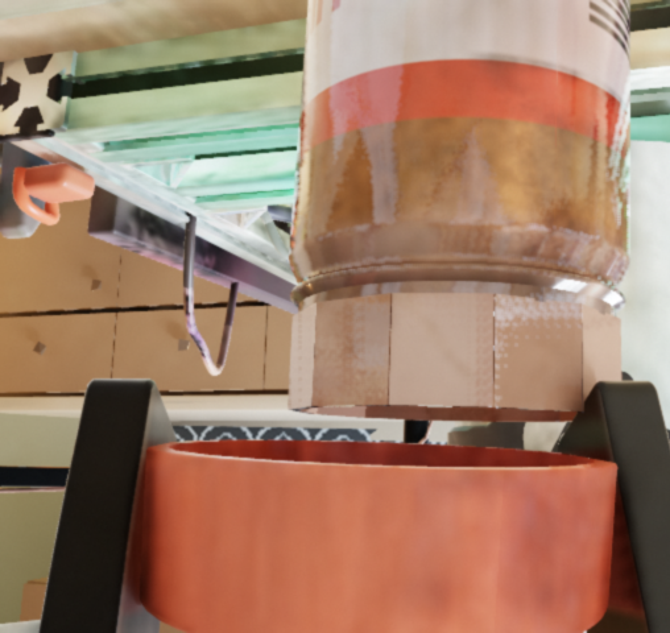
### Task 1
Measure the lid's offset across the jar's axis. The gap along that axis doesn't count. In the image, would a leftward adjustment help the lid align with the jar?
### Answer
No
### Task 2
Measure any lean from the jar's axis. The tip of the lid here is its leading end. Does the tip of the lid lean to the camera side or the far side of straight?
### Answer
It leans to the camera side, by 3°.
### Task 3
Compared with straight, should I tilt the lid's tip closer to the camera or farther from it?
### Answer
Farther from the camera.
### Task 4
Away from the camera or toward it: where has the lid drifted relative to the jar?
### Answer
Toward it
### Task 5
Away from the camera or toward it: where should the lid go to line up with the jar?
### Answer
Away from it
